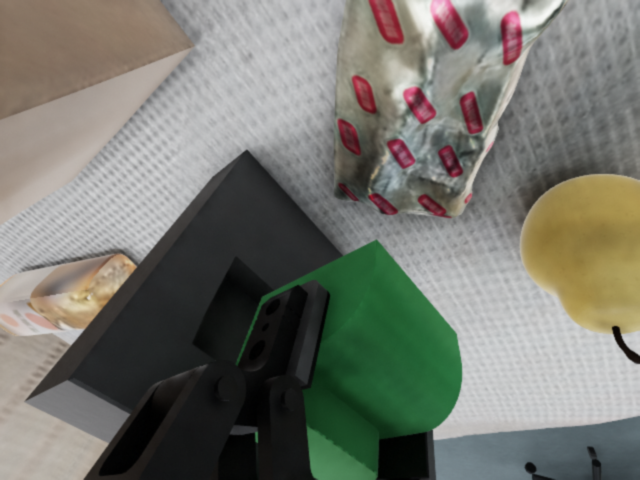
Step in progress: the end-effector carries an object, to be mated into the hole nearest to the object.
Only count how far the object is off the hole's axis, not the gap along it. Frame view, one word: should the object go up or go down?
up
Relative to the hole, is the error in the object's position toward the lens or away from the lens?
Toward the lens
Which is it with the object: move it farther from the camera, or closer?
Move it farther from the camera, 12 mm.
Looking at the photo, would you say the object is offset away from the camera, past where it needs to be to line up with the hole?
No
